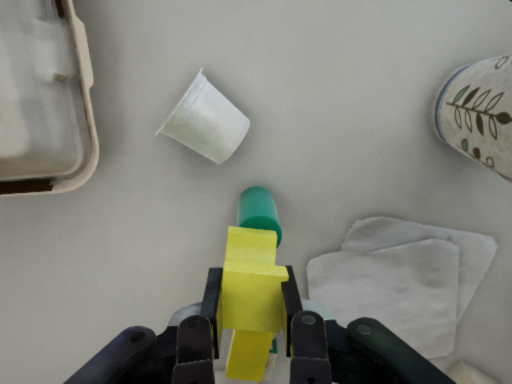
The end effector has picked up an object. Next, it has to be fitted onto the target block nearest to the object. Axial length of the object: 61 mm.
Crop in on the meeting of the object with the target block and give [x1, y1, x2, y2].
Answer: [140, 140, 340, 340]
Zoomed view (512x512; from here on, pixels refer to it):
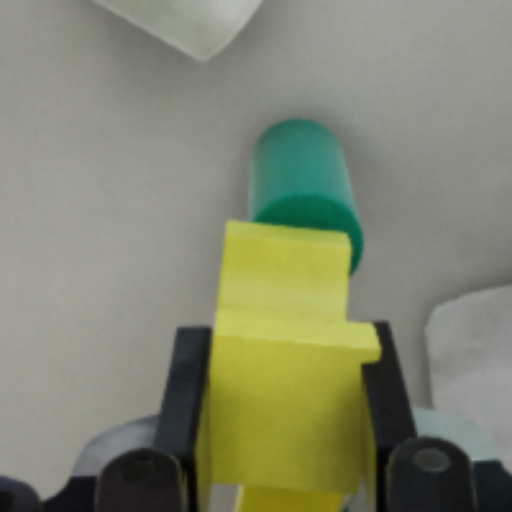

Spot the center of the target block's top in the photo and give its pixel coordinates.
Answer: [305, 247]

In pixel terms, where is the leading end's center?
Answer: [280, 283]

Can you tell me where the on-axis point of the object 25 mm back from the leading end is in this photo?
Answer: [283, 328]

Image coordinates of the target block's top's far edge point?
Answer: [307, 299]

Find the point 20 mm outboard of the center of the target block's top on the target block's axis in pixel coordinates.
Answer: [308, 287]

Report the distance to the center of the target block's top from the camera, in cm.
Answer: 21.7 cm

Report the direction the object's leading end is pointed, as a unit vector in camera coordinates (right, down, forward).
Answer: [-0.04, -0.22, 0.97]

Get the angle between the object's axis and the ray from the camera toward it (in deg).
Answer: 22 degrees

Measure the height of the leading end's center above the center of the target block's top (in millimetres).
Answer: 2.0 mm

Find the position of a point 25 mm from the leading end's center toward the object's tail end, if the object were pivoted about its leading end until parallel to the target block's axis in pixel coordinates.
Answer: [281, 338]

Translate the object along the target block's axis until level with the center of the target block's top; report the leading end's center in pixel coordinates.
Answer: [280, 279]

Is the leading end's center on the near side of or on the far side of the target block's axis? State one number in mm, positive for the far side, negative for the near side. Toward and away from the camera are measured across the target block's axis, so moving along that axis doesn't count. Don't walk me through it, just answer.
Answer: 8.2

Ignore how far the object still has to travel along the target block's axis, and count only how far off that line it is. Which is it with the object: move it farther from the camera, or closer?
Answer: Move it closer to the camera, 8.2 mm.

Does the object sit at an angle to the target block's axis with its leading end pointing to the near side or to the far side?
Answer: Far side

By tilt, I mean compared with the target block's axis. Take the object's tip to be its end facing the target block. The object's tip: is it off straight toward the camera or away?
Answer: Away, by 5°.

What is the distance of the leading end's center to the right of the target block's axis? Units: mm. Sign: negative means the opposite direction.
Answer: -6.5

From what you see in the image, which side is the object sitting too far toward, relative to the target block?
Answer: The left

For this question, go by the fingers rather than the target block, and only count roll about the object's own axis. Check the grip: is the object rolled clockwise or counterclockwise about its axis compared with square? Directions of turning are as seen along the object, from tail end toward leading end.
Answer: Clockwise
